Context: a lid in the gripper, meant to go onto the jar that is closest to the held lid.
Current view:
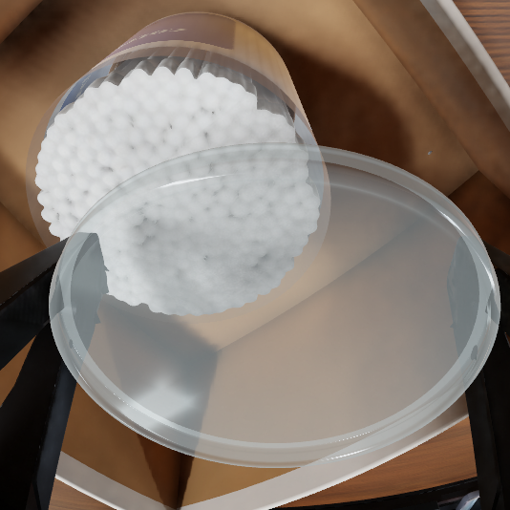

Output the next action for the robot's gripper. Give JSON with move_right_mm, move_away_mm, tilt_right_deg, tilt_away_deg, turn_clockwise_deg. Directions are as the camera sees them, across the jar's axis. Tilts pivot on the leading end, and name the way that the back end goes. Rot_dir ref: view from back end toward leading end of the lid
{"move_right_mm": -22.4, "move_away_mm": -5.1, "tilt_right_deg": 4, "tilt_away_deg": -1, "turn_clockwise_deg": 0}
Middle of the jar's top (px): (172, 209)
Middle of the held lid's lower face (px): (274, 340)
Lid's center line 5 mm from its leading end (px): (274, 359)
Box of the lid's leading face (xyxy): [59, 142, 491, 447]
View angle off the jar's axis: 31.4 degrees

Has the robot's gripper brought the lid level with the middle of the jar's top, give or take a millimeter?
No
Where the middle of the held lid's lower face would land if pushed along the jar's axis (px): (264, 234)
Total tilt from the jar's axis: 4.2 degrees
